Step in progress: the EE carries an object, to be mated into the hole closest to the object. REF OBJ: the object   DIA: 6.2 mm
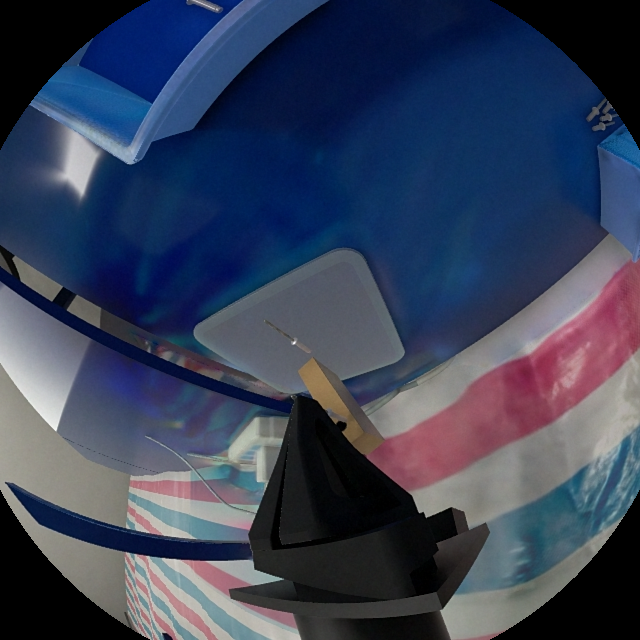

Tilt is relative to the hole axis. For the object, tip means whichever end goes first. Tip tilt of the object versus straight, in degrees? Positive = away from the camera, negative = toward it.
-12°
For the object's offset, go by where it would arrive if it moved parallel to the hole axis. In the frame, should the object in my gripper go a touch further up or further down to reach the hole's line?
down
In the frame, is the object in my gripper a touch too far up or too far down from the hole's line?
up
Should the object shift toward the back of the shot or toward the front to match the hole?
Toward the back
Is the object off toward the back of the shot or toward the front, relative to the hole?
Toward the front
